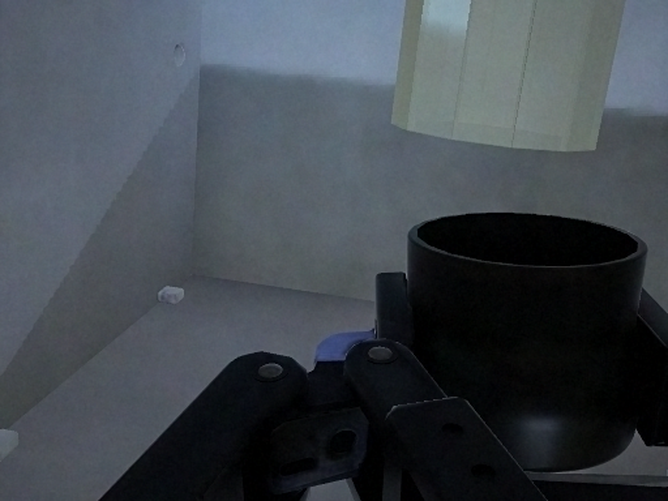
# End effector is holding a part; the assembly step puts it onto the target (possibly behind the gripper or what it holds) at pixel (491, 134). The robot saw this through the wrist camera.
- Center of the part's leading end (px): (523, 234)
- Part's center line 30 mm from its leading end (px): (514, 370)
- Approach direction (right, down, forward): [0.10, -0.95, -0.28]
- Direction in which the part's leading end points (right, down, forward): [-0.01, -0.96, -0.27]

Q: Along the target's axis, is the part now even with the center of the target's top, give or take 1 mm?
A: No
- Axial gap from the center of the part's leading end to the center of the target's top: 18.6 mm
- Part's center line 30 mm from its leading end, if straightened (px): (499, 369)
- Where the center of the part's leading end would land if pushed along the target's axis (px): (540, 143)

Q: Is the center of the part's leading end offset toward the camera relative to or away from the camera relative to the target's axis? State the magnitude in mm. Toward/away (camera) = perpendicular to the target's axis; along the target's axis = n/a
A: Unclear from this view: somewhere between 16.0 mm toward and 5.0 mm toward. I'd look again from closer, or from another side.

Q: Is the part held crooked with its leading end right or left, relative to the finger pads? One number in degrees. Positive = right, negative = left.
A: 0

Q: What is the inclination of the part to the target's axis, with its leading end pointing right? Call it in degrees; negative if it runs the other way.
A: -6

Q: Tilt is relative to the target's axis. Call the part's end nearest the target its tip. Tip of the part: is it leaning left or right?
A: Left.
